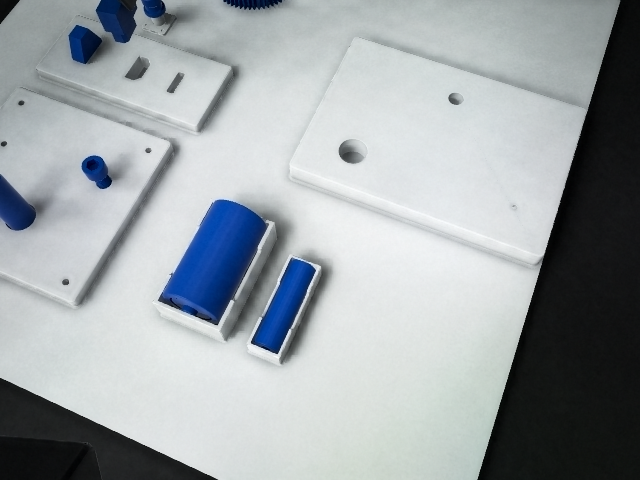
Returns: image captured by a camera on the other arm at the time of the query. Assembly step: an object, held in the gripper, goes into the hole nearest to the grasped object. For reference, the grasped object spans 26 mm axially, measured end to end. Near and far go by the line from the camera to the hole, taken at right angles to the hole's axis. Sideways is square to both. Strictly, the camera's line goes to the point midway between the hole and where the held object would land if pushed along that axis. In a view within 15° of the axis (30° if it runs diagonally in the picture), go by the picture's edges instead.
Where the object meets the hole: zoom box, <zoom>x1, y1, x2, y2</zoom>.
<zoom>60, 0, 200, 140</zoom>
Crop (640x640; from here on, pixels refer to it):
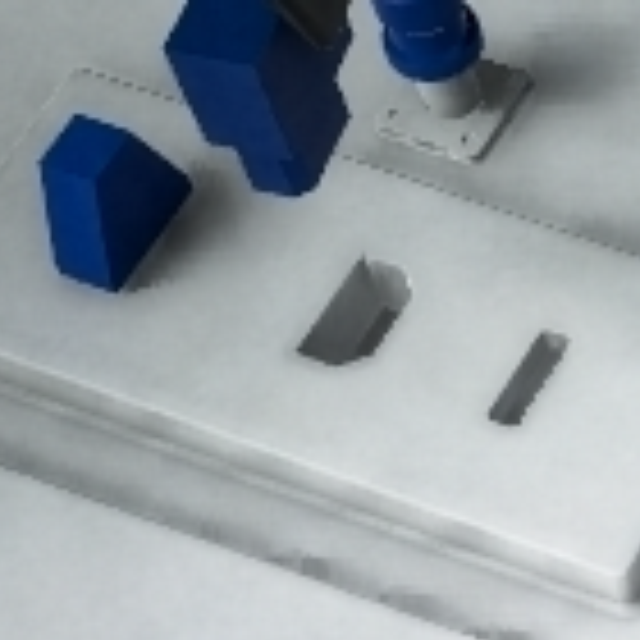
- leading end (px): [305, 146]
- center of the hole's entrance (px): [360, 313]
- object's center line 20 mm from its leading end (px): [256, 31]
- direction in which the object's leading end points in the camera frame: [0.01, 0.40, 0.91]
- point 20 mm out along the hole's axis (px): [318, 212]
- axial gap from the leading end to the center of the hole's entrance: 30 mm
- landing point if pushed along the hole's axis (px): [368, 300]

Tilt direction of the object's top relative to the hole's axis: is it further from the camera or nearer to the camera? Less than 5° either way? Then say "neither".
neither

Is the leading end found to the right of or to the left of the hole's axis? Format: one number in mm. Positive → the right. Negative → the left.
+2
